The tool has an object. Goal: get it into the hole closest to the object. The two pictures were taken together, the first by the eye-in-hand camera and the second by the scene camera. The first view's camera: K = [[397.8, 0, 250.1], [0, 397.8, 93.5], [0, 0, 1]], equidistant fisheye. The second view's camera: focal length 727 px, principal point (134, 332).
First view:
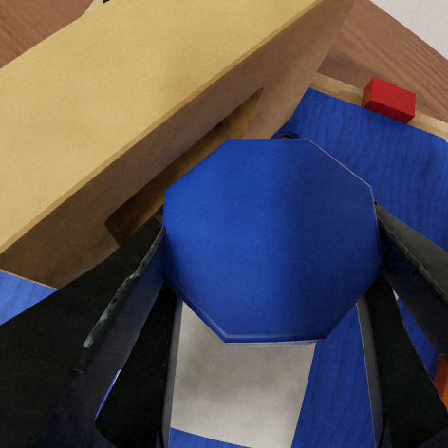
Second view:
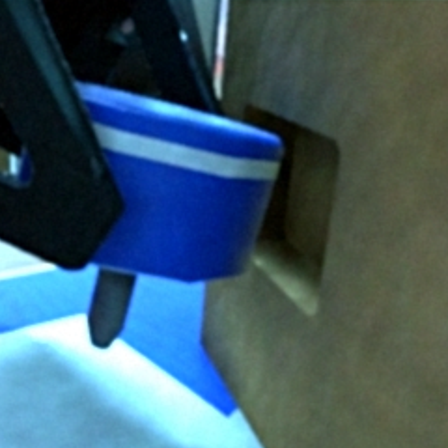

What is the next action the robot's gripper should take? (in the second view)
Tilt the object's back end 12° toward the bottom of the picture, pivoting on its leading end. Twist it 3° clockwise, as seen from its back end. Then slide it straight in.
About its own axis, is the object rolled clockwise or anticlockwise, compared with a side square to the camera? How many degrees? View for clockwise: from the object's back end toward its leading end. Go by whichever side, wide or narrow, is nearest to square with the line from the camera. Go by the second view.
8° clockwise
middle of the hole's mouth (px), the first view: (187, 171)
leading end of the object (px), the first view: (202, 186)
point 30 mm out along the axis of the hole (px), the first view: (278, 257)
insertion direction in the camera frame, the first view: [-0.73, -0.64, 0.24]
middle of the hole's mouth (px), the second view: (275, 199)
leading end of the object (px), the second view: (250, 201)
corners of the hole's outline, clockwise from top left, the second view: (244, 101), (342, 142), (314, 322), (231, 238)
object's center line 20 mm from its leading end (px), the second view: (151, 179)
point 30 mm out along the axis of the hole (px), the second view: (123, 200)
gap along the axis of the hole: 5 mm
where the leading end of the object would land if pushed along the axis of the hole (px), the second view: (275, 201)
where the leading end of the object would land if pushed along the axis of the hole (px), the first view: (187, 172)
